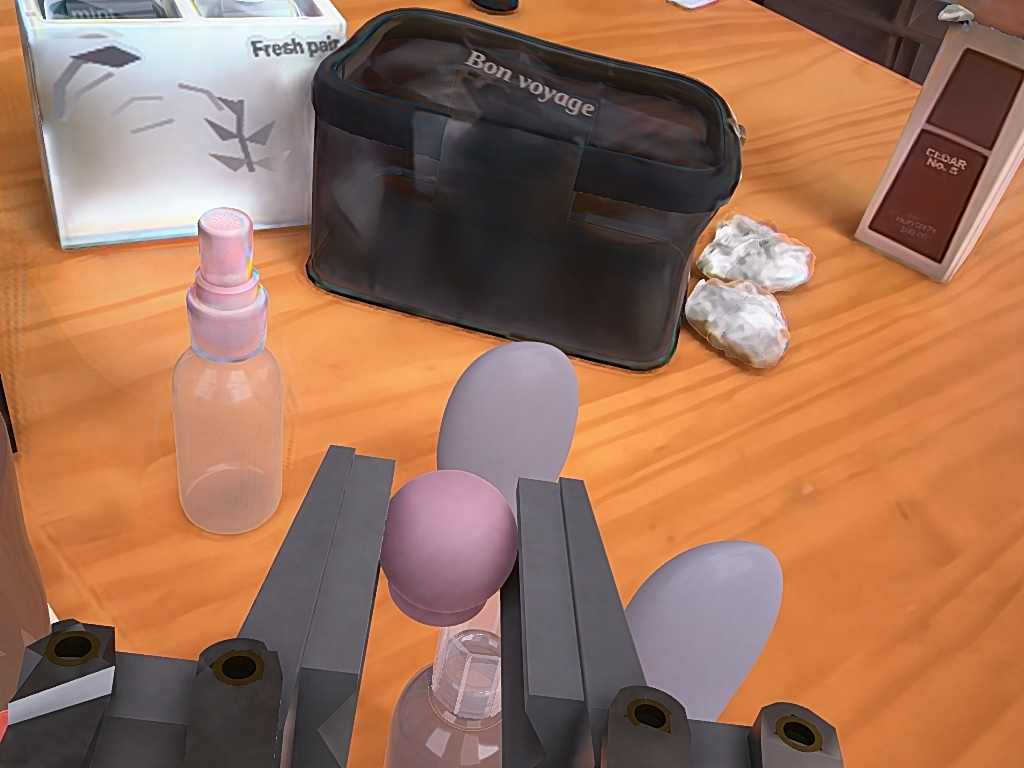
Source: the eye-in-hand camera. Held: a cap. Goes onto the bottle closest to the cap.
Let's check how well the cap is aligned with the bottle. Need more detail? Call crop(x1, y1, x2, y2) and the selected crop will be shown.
crop(260, 438, 590, 768)
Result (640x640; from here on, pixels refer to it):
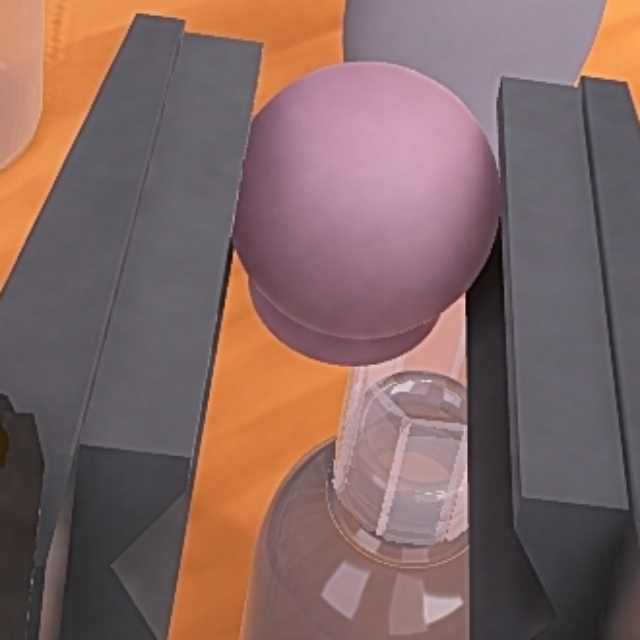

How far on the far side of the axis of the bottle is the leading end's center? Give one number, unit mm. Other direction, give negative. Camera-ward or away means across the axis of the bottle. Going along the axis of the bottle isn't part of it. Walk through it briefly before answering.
Leading end at (347, 283), bottle at (440, 359)
Gap along the axis ≈ 13.6 mm
Pushed straight on, it lands at (331, 366)
Its miss has a component of 30.1 px nearer to the camera
Scale that way ≈ 8.13 px/mm
Offset = 30.1 / 8.13 = 3.7 mm
So: -3.7

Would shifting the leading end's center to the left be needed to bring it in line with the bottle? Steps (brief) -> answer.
Leading end at (347, 283), bottle at (440, 359)
Gap along the axis ≈ 13.6 mm
Pushed straight on, it lands at (331, 366)
Its miss has a component of 105.5 px to the left
Scale that way ≈ 9.74 px/mm
Offset = 105.5 / 9.74 = 10.8 mm
So: No

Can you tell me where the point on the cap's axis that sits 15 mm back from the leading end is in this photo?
(367, 184)

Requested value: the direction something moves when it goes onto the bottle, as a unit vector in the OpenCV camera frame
[-0.17, 0.75, 0.64]

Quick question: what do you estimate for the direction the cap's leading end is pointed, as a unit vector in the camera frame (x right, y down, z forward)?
[-0.17, 0.74, 0.65]

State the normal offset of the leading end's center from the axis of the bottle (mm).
11.5
